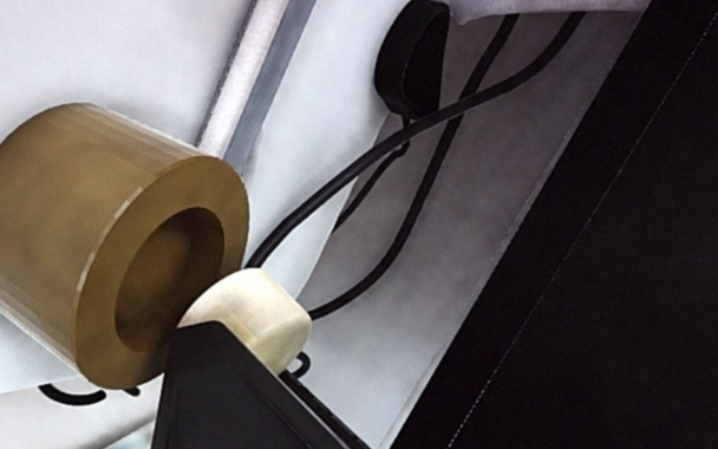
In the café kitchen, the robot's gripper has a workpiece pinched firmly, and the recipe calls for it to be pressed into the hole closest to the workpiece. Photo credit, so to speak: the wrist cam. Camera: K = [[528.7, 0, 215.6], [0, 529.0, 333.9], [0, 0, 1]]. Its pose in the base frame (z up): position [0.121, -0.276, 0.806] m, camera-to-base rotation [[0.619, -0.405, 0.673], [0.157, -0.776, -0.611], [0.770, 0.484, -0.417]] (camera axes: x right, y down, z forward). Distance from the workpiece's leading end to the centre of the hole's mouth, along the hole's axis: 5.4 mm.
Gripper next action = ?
Tilt the workpiece's tail end 16 degrees toward the top of the picture, pivoting on its leading end. Shift the workpiece 18.0 mm to the near side. Then push it straight in.

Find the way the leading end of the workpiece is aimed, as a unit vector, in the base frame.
[0.19, 0.19, -0.96]

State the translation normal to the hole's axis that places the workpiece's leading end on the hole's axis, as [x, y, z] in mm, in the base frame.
[-13.5, 11.9, 0.0]

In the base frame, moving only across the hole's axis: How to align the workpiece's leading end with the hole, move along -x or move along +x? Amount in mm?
-x, 13.5 mm

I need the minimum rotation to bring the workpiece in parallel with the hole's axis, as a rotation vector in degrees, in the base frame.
[-11, 11, 0]

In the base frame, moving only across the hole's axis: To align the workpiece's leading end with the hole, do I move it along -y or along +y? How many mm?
+y, 11.9 mm
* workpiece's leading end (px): (222, 314)
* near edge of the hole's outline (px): (132, 257)
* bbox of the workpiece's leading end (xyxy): [171, 267, 269, 357]
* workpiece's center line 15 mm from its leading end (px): (260, 358)
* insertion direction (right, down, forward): [-0.77, -0.48, 0.42]
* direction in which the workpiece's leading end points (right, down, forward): [-0.59, -0.69, 0.41]
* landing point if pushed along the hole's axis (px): (205, 304)
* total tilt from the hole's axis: 16 degrees
